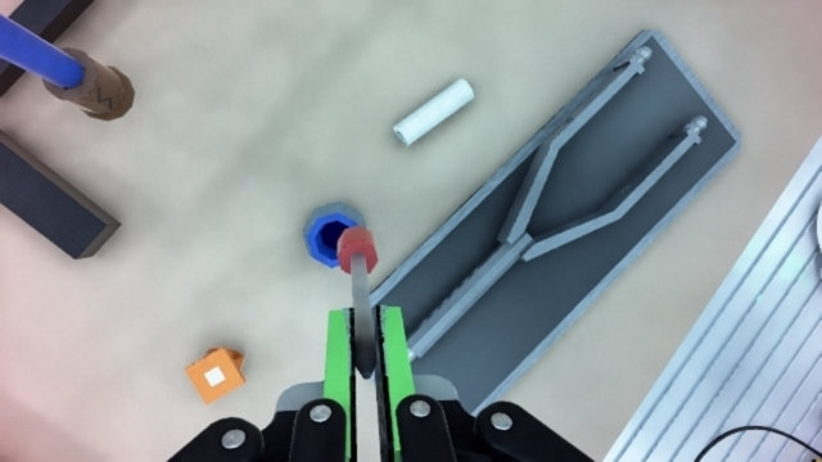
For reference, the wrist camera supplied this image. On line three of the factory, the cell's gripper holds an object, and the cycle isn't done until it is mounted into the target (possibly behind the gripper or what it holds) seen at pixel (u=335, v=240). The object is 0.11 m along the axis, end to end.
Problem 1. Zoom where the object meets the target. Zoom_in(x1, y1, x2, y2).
zoom_in(280, 190, 410, 320)
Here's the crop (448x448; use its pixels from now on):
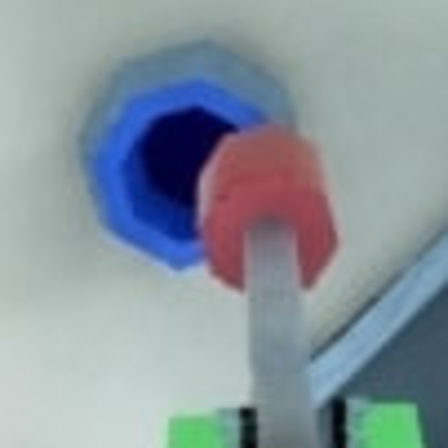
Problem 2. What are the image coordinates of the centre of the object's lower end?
[265, 183]
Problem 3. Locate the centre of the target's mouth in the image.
[190, 174]
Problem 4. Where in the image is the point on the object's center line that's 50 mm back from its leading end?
[276, 331]
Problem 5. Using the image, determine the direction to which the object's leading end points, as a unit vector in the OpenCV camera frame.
[-0.13, -0.33, 0.93]
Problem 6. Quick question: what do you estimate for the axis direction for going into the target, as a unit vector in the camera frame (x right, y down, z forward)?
[-0.15, -0.04, 0.99]
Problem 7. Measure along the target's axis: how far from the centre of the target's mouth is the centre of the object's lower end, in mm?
Unclear when looking along the axis: probably 19 to 47 mm. A look from the side would help.
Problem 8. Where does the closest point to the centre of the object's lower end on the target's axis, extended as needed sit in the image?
[188, 186]
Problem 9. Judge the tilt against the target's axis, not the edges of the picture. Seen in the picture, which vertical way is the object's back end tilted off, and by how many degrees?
Down, 17°
